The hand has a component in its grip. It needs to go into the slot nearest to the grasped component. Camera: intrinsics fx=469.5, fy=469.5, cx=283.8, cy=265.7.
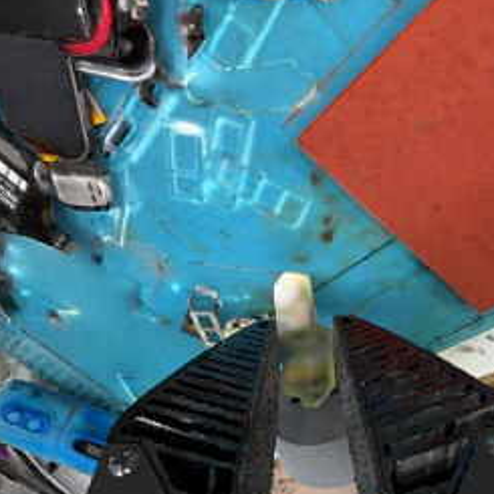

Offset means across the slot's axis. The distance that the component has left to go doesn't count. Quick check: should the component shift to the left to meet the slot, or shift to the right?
It should shift to the right.
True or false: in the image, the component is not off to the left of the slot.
False
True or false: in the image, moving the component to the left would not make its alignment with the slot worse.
False
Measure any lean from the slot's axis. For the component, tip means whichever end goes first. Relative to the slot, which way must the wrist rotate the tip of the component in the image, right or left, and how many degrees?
Right, 5 degrees
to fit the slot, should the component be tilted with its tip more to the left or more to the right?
right
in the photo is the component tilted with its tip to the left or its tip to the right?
left
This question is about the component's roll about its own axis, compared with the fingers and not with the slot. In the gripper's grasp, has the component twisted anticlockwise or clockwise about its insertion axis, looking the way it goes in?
Anticlockwise
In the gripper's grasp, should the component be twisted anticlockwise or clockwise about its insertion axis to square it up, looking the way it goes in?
Clockwise
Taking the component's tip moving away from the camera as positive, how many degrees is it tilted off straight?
-6°
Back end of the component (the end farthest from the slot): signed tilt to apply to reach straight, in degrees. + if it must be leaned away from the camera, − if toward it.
-6°
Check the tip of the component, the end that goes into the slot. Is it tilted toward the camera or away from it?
Toward the camera
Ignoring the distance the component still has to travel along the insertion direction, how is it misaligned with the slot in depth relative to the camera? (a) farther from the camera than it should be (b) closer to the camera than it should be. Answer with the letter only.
b
